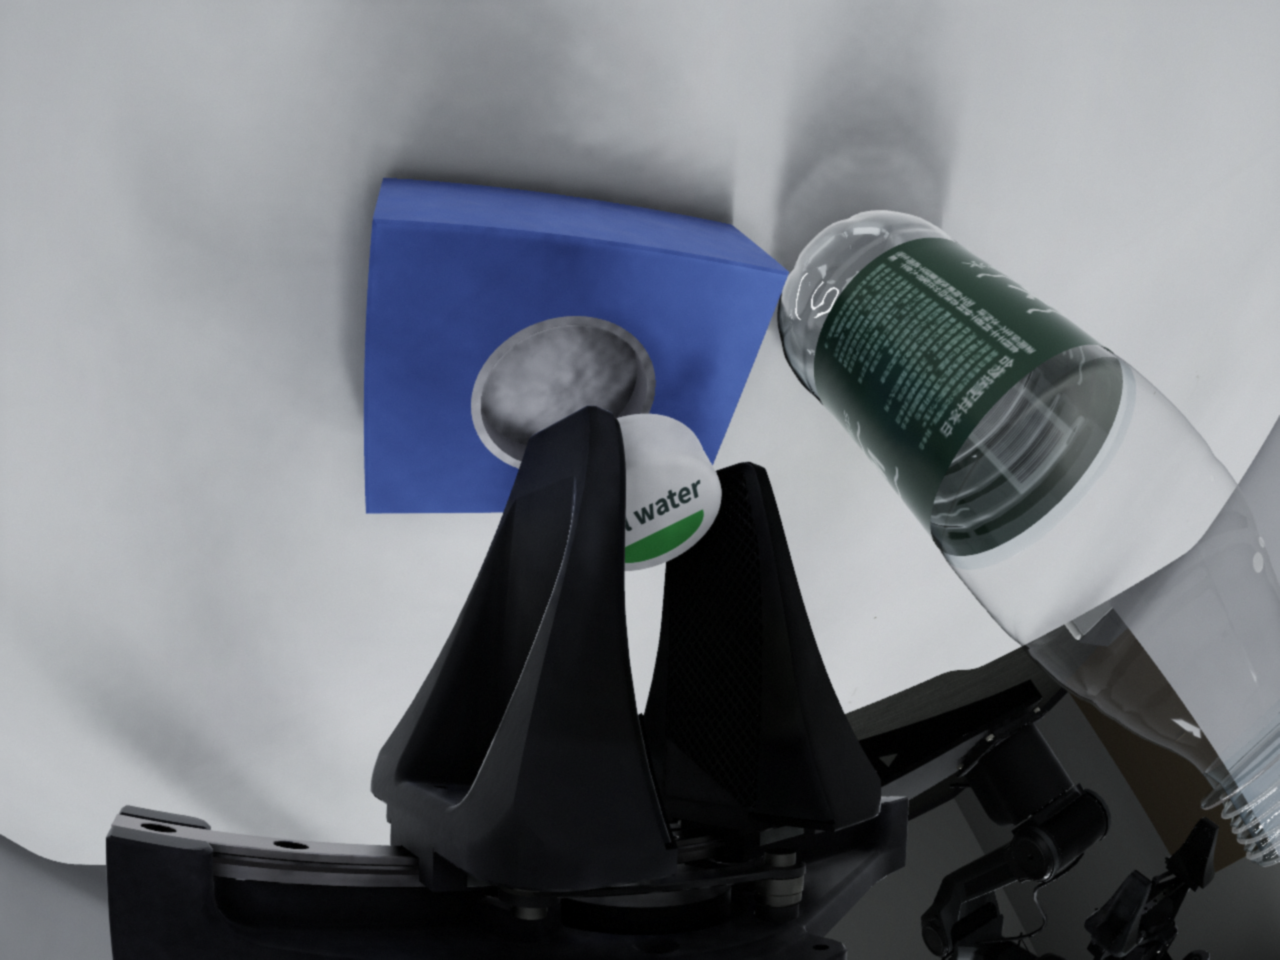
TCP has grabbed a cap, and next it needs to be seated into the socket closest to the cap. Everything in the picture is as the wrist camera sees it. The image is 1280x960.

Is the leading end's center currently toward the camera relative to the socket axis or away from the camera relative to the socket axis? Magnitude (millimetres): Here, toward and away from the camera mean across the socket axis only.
away, 8.3 mm

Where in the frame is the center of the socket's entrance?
(565, 400)

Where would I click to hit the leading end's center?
(629, 477)

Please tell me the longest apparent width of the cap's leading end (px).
156 px

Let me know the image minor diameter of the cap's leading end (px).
111 px

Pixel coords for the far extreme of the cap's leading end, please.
(647, 525)

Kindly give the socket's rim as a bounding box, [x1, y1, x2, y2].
[481, 325, 646, 467]

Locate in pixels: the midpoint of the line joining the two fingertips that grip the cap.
(651, 461)

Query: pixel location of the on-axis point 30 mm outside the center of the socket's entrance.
(599, 492)

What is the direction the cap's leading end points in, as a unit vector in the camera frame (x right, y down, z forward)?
[-0.29, -0.65, 0.70]

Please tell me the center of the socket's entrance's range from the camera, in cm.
13.8 cm

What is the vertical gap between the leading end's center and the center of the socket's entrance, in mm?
20.9 mm

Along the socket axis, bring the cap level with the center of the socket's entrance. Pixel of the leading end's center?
(603, 417)
